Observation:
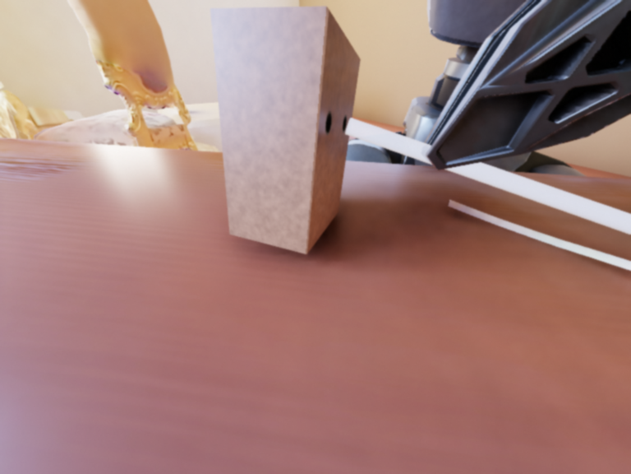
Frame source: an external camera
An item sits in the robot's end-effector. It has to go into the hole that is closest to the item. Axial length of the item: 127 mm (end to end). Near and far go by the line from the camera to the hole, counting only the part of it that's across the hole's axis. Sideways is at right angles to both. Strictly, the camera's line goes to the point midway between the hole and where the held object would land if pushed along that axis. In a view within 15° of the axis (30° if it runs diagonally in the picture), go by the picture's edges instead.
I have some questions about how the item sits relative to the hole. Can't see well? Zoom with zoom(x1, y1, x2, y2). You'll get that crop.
zoom(300, 70, 440, 210)
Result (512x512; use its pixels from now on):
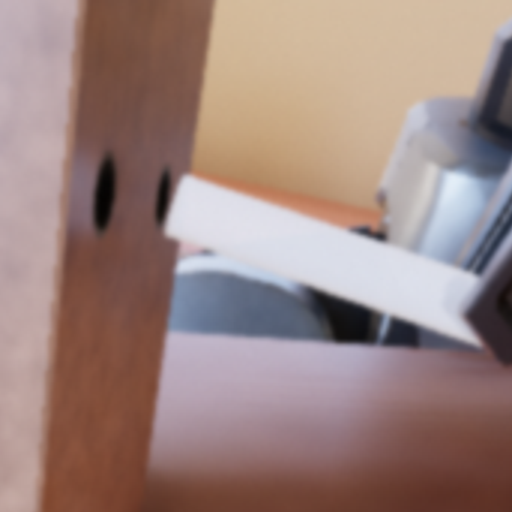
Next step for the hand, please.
Tilt the item's rear end 11° up in the image and 3° closer to the camera, pivoting on its leading end. Then slide it straight in.
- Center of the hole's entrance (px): (105, 195)
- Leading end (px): (176, 205)
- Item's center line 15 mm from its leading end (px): (332, 259)
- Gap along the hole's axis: 6.8 mm
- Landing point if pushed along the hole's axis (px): (105, 197)
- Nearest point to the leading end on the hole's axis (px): (175, 203)
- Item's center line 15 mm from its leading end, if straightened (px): (343, 223)
